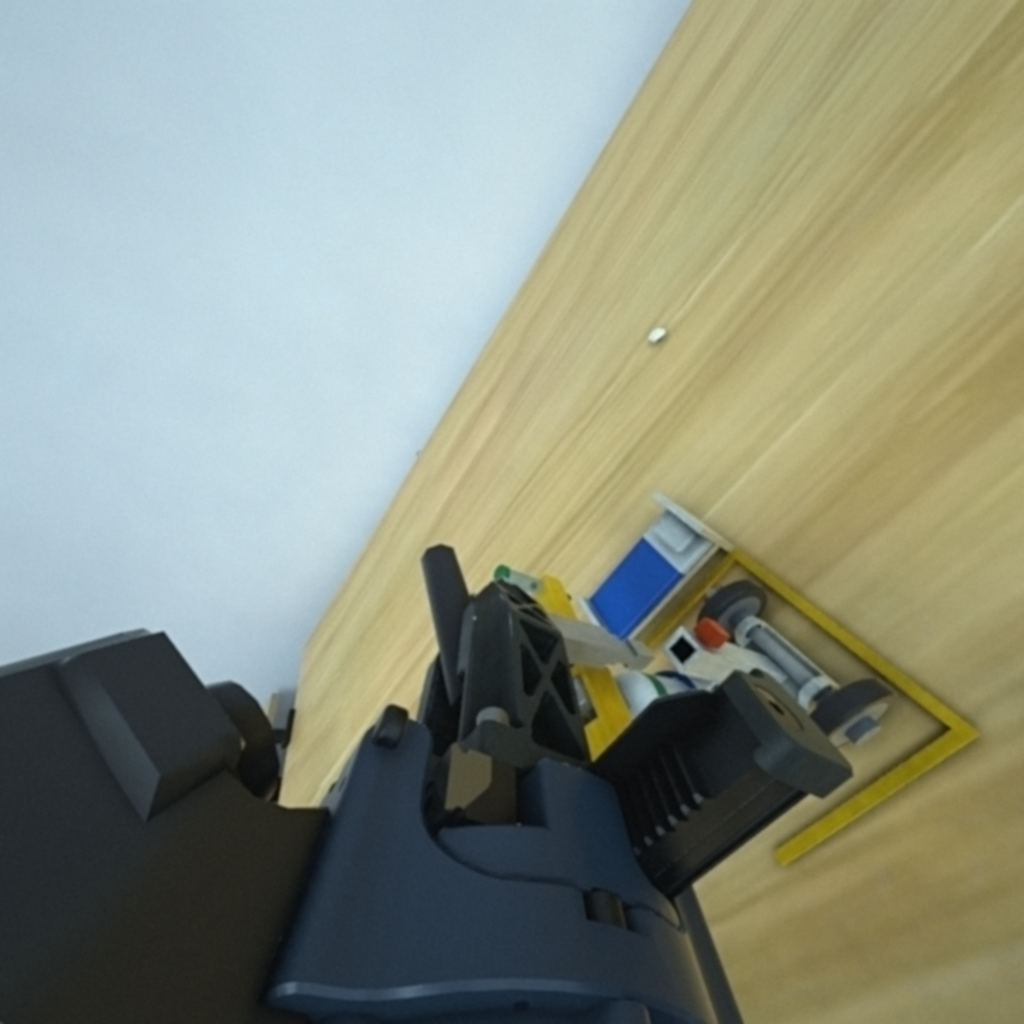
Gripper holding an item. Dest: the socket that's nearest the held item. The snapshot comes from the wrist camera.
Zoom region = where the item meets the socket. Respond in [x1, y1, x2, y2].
[580, 580, 720, 720]
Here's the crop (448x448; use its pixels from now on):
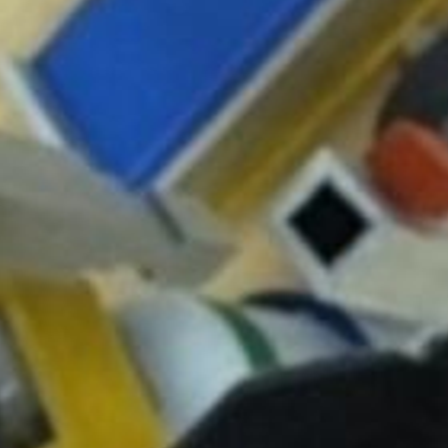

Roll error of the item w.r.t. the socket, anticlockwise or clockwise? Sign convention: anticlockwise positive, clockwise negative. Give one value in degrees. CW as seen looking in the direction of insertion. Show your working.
Across its leading end, its midline runs from [197, 264] to [229, 229]
Matched to the socket, that would run from [197, 264] to [229, 229]
So it's rolled about 0°
Answer: 0

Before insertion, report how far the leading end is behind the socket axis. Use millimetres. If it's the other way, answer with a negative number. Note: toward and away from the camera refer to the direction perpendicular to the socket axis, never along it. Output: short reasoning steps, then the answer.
Leading end at [213, 247], socket at [322, 222]
Gap along the axis ≈ 13.1 mm
Pushed straight in, it lands at [265, 260]
Its miss has a component of 51.5 px away from the viewer
Scale that way ≈ 6.49 px/mm
Offset = 51.5 / 6.49 = 7.9 mm
Answer: 7.9
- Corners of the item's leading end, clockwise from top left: [214, 209], [245, 250], [212, 285], [182, 244]
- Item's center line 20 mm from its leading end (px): [124, 228]
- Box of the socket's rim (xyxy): [276, 170, 371, 275]
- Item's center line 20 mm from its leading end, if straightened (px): [125, 225]
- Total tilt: 1 degree
